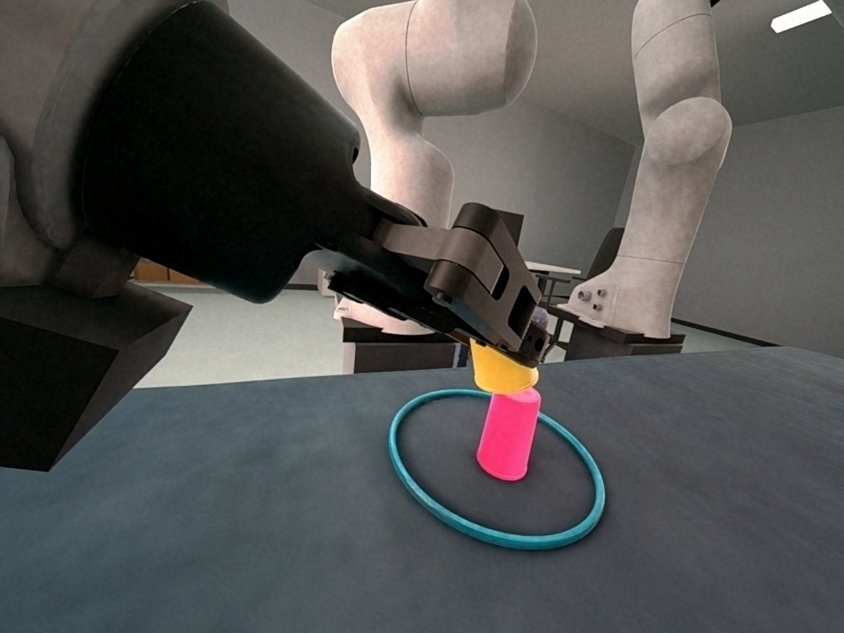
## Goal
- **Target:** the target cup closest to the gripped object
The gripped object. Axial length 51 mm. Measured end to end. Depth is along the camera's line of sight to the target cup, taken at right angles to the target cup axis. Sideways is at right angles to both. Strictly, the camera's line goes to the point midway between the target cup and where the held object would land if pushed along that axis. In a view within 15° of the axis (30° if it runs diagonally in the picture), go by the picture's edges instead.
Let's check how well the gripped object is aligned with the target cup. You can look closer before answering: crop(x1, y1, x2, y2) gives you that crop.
crop(430, 320, 570, 460)
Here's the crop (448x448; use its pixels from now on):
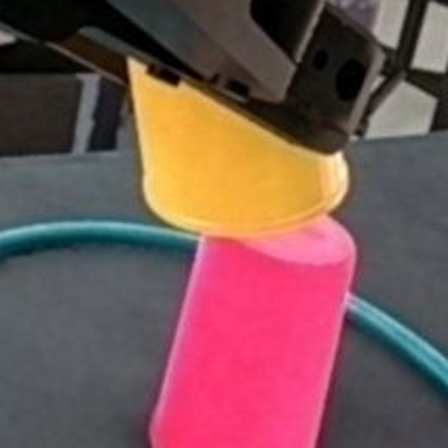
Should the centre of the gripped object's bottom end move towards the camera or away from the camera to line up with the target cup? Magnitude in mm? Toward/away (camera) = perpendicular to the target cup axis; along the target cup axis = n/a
Away, 8 mm
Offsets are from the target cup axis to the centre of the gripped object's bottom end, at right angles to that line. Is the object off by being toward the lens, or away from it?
Toward the lens, 8 mm.
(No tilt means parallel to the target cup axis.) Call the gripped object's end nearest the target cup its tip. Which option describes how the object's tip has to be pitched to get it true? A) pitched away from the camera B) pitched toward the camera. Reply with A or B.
B
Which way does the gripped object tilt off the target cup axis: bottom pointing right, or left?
Right
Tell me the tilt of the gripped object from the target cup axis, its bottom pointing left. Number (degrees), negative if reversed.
-17
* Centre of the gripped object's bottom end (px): (243, 182)
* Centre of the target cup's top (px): (282, 223)
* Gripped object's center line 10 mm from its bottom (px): (236, 135)
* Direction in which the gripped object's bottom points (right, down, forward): [0.20, 0.94, 0.28]
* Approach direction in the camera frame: [-0.13, 0.96, 0.26]
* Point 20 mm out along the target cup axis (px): (304, 130)
